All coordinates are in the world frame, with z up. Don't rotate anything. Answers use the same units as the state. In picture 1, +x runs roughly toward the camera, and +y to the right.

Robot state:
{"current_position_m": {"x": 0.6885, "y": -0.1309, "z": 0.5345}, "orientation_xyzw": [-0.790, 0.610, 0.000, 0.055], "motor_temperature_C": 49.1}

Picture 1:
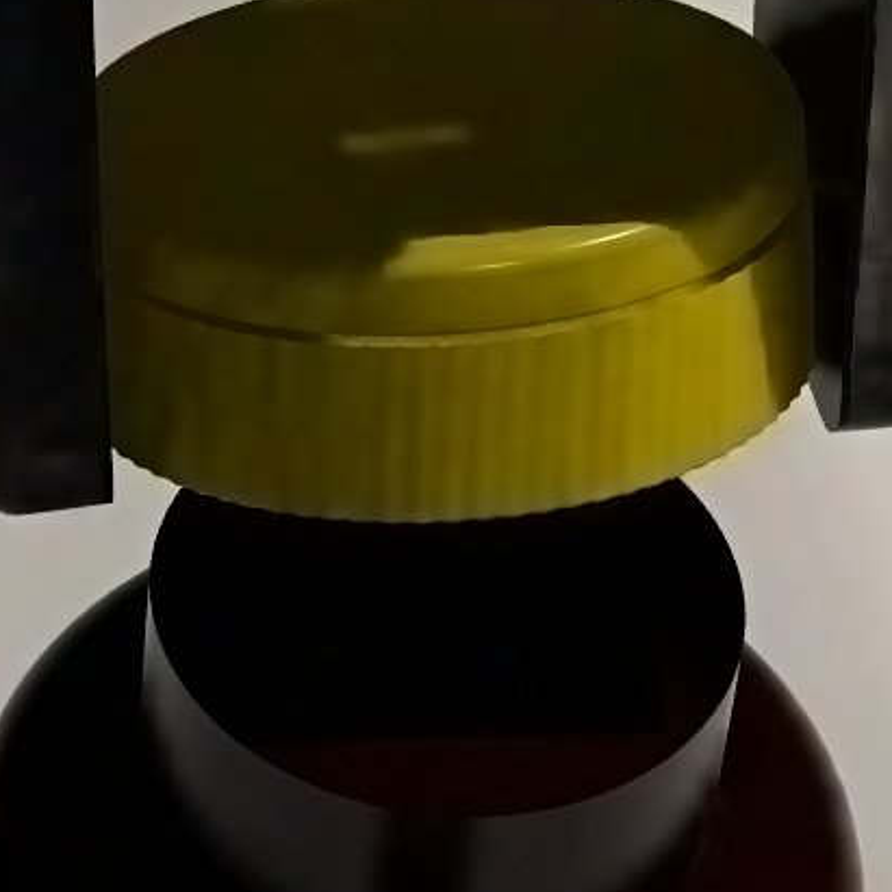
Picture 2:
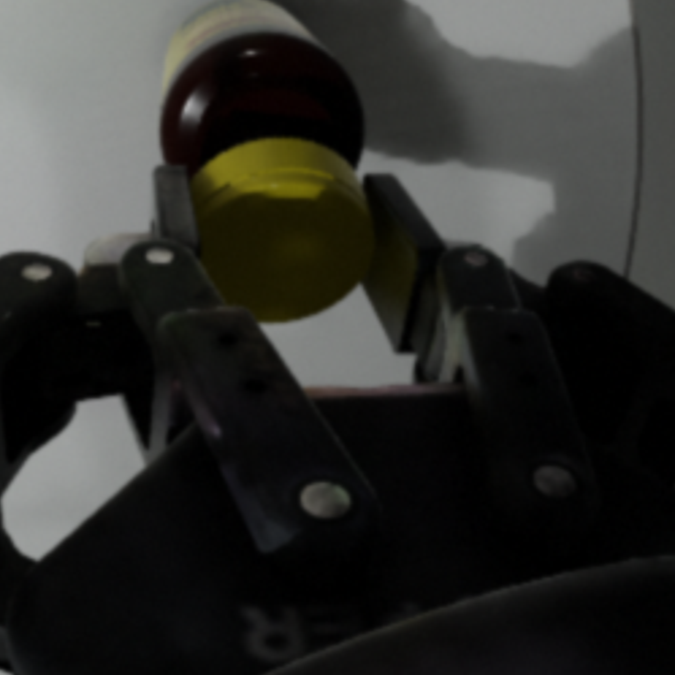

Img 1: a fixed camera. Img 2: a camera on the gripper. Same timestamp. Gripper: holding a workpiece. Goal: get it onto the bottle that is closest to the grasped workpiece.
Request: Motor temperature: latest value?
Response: 49.1 C
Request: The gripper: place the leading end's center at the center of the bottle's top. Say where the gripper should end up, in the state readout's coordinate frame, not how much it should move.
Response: {"x": 0.6974, "y": -0.1290, "z": 0.5256}
